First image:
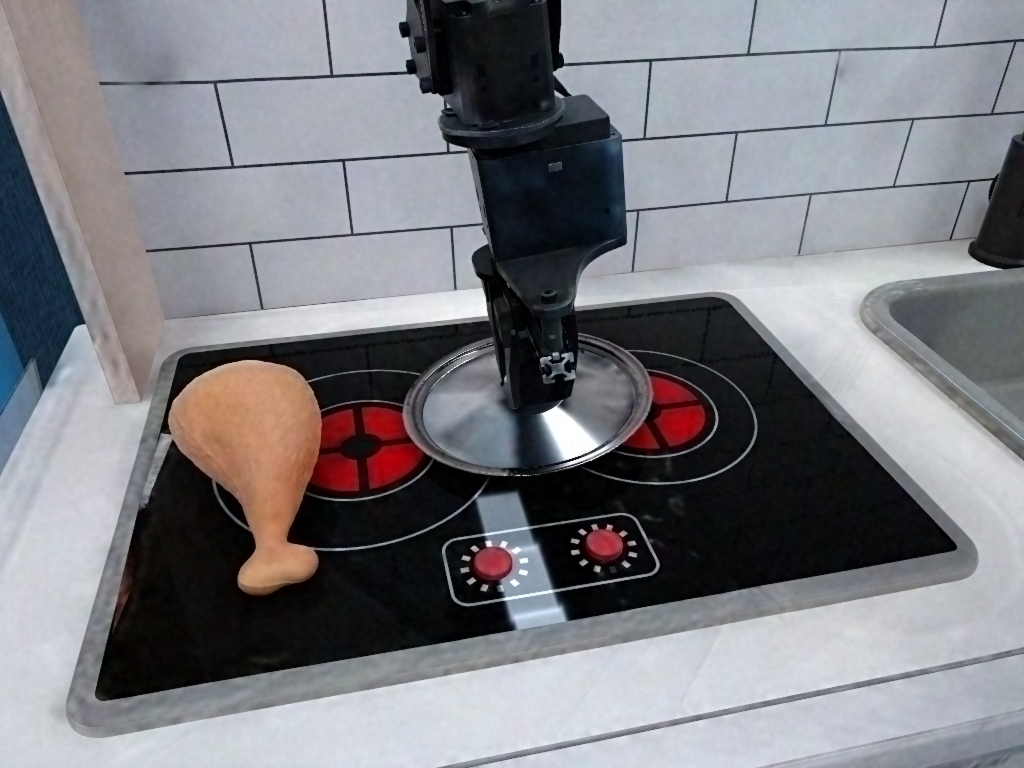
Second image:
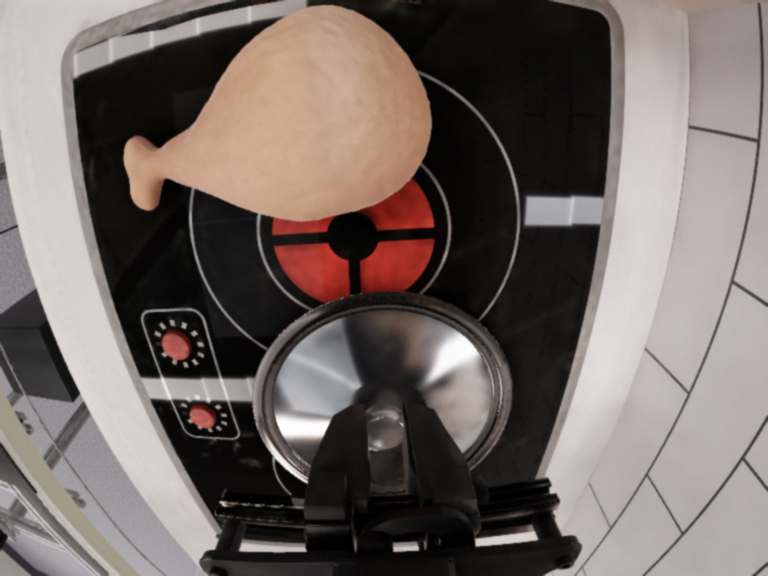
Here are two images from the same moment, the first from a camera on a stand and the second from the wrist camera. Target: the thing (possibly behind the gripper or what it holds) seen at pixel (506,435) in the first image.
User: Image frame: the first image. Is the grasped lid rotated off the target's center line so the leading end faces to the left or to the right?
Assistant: right
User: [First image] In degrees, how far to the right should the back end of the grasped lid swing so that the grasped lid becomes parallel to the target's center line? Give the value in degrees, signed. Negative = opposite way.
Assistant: 6
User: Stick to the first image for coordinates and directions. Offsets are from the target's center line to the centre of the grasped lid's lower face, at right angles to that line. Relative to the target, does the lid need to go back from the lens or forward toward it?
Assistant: Forward toward the lens, 15.1 mm.
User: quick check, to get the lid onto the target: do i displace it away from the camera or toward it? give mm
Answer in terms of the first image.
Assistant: toward the camera, 15.1 mm
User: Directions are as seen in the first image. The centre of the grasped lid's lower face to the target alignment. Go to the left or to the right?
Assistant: left
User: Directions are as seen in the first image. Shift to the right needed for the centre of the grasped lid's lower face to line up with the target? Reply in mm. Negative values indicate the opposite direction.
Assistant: -8.3
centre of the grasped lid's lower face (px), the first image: (527, 401)
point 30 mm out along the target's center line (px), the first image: (505, 371)
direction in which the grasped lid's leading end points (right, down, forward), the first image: [0.11, 0.82, 0.56]
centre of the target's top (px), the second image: (348, 380)
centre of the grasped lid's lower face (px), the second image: (384, 411)
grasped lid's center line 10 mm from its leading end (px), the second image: (385, 427)
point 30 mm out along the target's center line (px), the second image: (344, 438)
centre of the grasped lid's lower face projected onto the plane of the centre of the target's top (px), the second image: (383, 401)
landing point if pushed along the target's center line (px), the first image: (527, 412)
